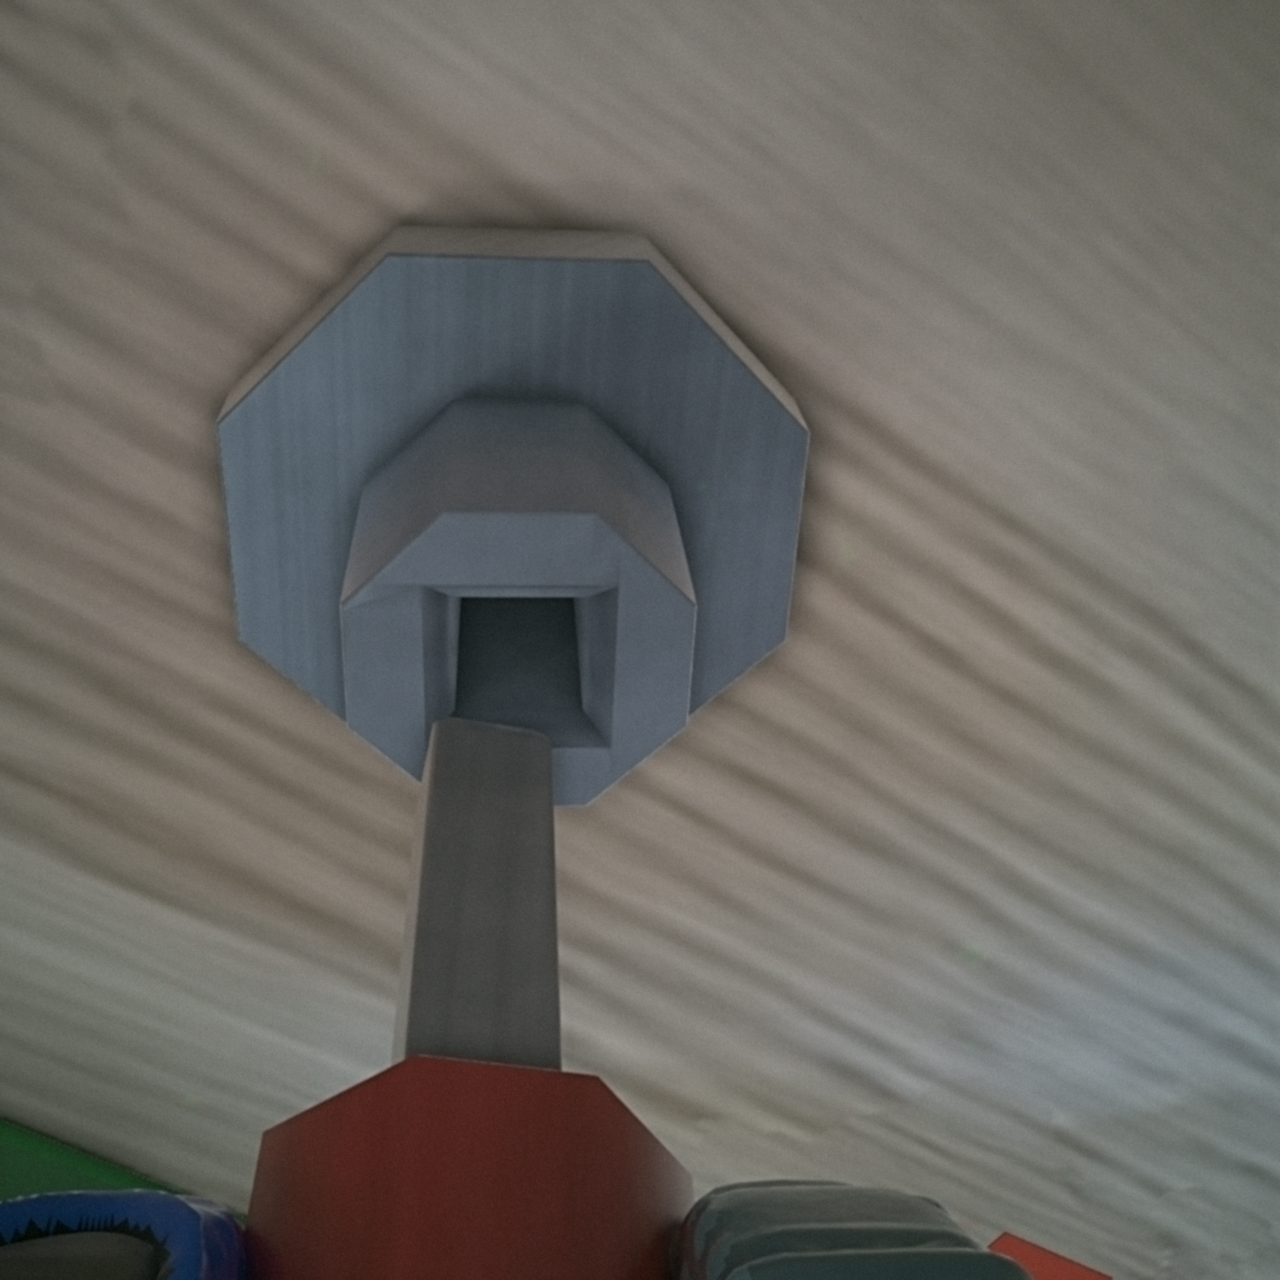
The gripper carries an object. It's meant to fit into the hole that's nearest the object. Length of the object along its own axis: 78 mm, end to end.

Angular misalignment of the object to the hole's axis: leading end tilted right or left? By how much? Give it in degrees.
0°
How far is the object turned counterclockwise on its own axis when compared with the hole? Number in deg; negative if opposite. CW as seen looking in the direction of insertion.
-11
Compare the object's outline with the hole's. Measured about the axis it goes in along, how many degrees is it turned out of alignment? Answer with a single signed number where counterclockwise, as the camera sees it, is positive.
-11 degrees
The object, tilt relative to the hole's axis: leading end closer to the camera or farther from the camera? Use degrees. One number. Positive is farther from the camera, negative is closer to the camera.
-1
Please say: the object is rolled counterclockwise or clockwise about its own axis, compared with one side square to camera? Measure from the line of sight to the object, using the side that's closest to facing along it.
Clockwise
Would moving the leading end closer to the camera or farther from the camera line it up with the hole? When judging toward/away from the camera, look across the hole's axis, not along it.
Closer
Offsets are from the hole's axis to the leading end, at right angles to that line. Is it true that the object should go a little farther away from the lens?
No
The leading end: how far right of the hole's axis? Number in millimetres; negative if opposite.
-2.4
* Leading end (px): (483, 758)
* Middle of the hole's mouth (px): (519, 669)
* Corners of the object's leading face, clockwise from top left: (438, 705), (547, 722), (526, 808), (420, 793)
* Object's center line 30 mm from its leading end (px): (470, 1123)
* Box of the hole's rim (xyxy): [429, 591, 610, 741]
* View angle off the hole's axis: 31°
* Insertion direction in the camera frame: [-0.08, -0.51, 0.86]
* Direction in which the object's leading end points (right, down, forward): [-0.07, -0.52, 0.85]
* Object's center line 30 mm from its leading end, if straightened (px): (475, 1117)
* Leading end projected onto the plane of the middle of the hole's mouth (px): (484, 701)
